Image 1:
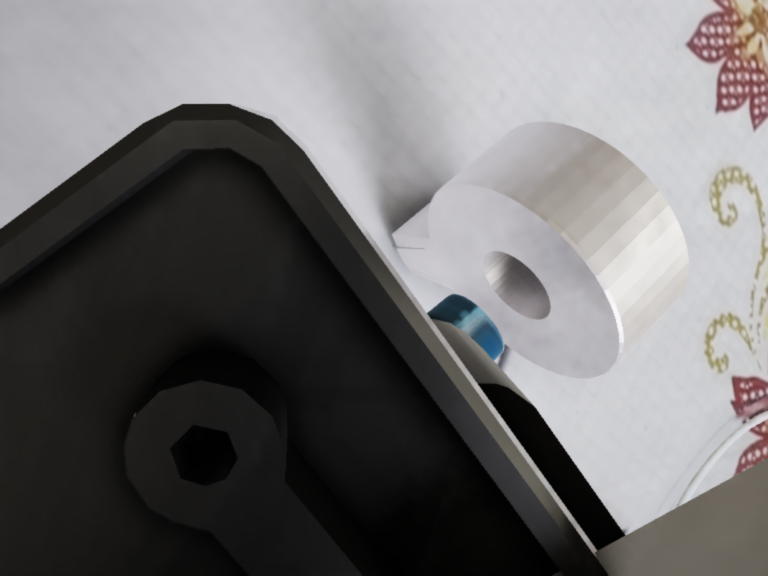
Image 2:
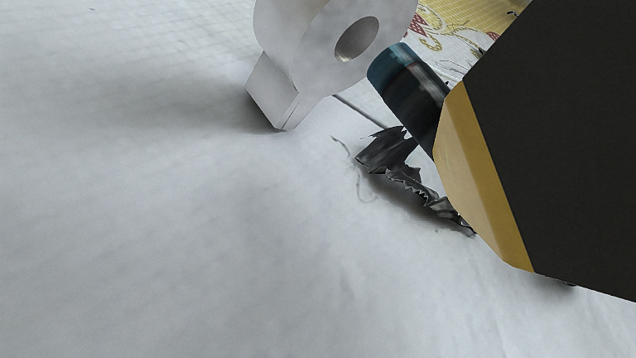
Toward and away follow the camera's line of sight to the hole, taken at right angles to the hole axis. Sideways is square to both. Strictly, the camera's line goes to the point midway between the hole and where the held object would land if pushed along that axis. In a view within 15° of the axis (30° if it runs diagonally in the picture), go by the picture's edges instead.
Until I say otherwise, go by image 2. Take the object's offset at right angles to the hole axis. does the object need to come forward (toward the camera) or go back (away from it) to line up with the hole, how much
back, 2.6 mm
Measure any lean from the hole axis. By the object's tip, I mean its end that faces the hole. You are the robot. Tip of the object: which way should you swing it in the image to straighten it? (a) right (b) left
b
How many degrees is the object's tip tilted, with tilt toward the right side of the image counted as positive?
2°
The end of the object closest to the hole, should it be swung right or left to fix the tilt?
It should be swung left.
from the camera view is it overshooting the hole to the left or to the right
to the right
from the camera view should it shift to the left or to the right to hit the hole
to the left
